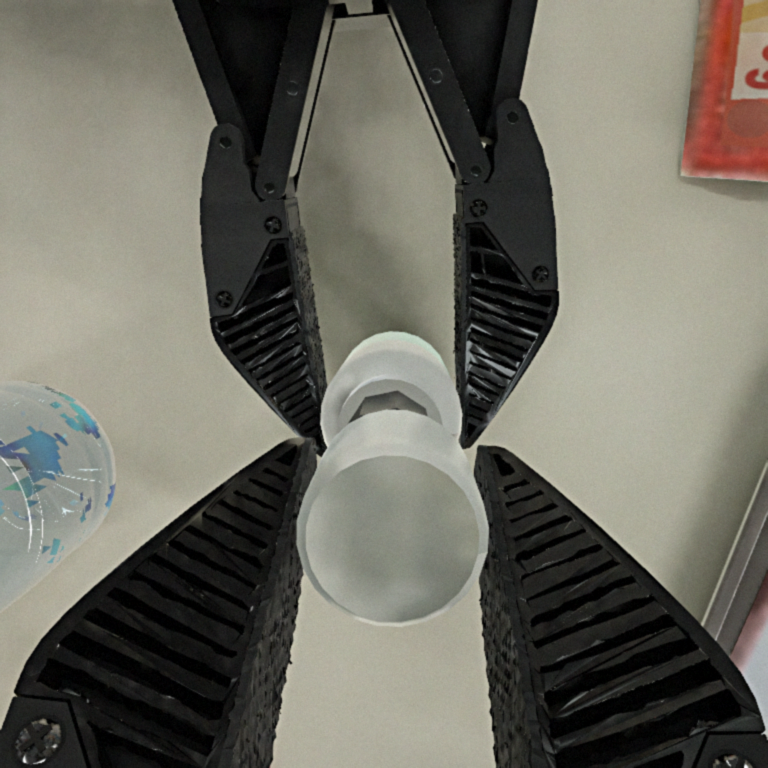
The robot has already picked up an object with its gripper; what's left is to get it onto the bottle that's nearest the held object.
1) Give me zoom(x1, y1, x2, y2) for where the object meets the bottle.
zoom(310, 300, 560, 550)
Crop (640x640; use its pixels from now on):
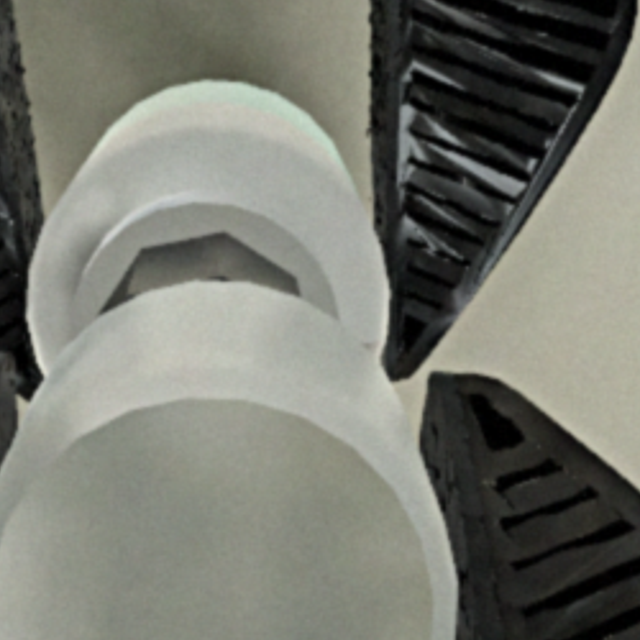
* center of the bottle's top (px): [198, 398]
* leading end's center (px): [216, 475]
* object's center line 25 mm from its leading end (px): [210, 605]
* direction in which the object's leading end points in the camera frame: [0.03, -0.14, 0.99]

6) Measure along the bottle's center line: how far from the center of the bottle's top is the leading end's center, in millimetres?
Hard to tell when looking along the axis: about 23 to 40 mm. A side view would help.
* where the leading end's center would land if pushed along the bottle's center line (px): [221, 366]
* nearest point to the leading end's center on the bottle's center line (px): [187, 514]

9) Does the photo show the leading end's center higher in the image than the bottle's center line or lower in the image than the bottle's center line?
higher

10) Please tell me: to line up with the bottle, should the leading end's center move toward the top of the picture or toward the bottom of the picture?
down
